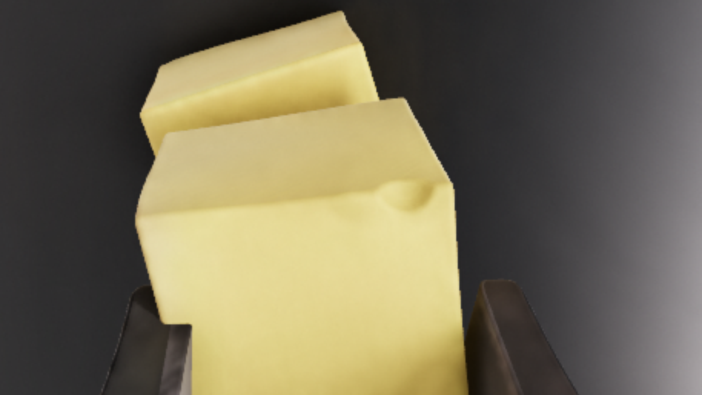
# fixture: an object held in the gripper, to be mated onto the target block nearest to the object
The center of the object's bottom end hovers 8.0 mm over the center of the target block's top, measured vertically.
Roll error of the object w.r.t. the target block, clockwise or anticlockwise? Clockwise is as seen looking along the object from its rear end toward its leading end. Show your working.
Across its leading end, its midline runs from (189, 247) to (420, 209)
Matched to the target block, that would run from (193, 260) to (417, 195)
So it's rolled about 7° clockwise
Answer: Clockwise

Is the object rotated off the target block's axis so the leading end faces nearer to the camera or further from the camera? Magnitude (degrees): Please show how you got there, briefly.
Leading end at (305, 228)
30 mm back along its center line: (315, 325)
If it were straight, that would be at (312, 313)
The difference has a component of 11.7 px further from the camera
At about 7.83 px/mm, that's 11.7 / 7.83 = 1.5 mm
Its rear end leans asin(1.5 / 30) = 3° that way, so its leading end points nearer to the camera
Answer: Nearer, 3 deg

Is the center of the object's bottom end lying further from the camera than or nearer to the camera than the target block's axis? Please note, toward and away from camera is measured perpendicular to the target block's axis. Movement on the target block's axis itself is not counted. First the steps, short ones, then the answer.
Leading end at (305, 228), target block at (285, 186)
Gap along the axis ≈ 8.0 mm
Pushed straight on, it lands at (303, 210)
Its miss has a component of 25.3 px further from the camera
Scale that way ≈ 6.31 px/mm
Offset = 25.3 / 6.31 = 4.0 mm
Answer: Further

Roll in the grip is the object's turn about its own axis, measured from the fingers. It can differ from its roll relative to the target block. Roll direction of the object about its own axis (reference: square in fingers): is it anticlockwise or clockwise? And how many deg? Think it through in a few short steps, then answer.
Across its leading end, its midline runs from (189, 247) to (420, 209)
Square in the fingers, that would run from (186, 227) to (420, 228)
So it's rolled about 10° anticlockwise
Answer: Anticlockwise, 10 deg

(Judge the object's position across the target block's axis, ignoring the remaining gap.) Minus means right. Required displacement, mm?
2.6 mm

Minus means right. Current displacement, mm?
-2.6 mm

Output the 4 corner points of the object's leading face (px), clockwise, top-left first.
(162, 132), (407, 93), (432, 313), (214, 349)

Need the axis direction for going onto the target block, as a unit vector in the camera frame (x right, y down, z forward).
[-0.07, -0.39, 0.92]

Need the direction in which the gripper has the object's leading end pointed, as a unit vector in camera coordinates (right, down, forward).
[-0.08, -0.43, 0.90]
